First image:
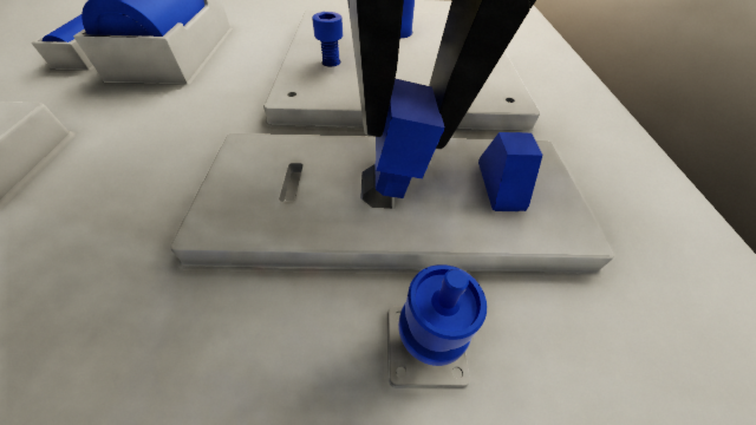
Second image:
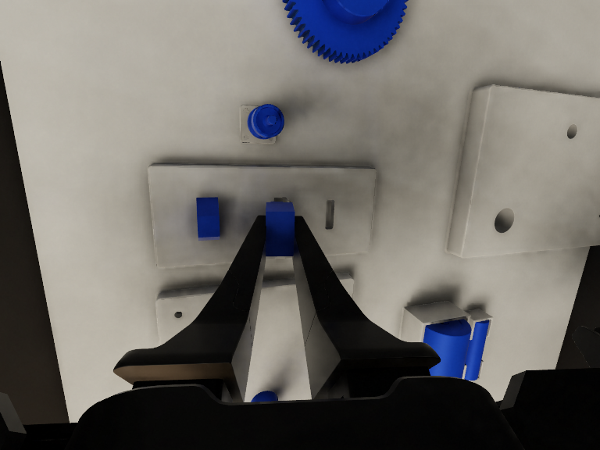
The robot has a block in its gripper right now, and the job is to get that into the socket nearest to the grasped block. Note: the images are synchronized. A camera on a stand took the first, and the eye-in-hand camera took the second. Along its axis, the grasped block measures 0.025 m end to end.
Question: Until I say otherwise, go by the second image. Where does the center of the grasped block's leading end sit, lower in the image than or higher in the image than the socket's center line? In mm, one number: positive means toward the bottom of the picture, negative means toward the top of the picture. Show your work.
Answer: Leading end at [278, 217], socket at [283, 214]
Gap along the axis ≈ 2.7 mm
Pushed straight in, it lands at [277, 215]
Its miss has a component of 0.6 px toward the bottom of the picture
Scale that way ≈ 1.86 px/mm
Offset = 0.6 / 1.86 = 0.3 mm
Answer: 0.3
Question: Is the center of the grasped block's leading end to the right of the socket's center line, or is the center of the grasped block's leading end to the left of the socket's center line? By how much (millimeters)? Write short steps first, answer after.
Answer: Leading end at [278, 217], socket at [283, 214]
Gap along the axis ≈ 2.7 mm
Pushed straight in, it lands at [277, 215]
Its miss has a component of 5.6 px to the left
Scale that way ≈ 1.86 px/mm
Offset = 5.6 / 1.86 = 3.0 mm
Answer: 3.0 mm left
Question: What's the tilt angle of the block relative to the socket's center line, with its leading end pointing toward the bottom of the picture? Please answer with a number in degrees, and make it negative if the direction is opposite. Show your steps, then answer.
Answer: Leading end at [278, 217]
20 mm back along its center line: [279, 230]
If it were straight, that would be at [288, 226]
The difference has a component of 3.2 px toward the bottom of the picture
At about 2.12 px/mm, that's 3.2 / 2.12 = 1.5 mm
Its rear end leans asin(1.5 / 20) = 4° that way, so its leading end points toward the top of the picture
Answer: -4
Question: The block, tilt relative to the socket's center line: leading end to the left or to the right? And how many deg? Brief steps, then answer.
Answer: Leading end at [278, 217]
20 mm back along its center line: [279, 230]
If it were straight, that would be at [288, 226]
The difference has a component of 8.9 px to the left
At about 2.14 px/mm, that's 8.9 / 2.14 = 4.2 mm
Its rear end leans asin(4.2 / 20) = 12° that way, so its leading end points to the right
Answer: 12° right
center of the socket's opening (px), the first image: [378, 184]
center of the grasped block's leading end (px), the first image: [388, 177]
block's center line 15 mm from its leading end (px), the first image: [402, 135]
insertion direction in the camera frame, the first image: [-0.02, 0.63, 0.77]
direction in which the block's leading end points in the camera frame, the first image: [-0.23, 0.68, 0.70]
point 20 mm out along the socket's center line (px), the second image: [293, 224]
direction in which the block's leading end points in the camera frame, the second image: [-0.09, -0.33, 0.94]
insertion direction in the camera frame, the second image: [-0.30, -0.25, 0.92]
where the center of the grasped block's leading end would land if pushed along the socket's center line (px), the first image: [387, 183]
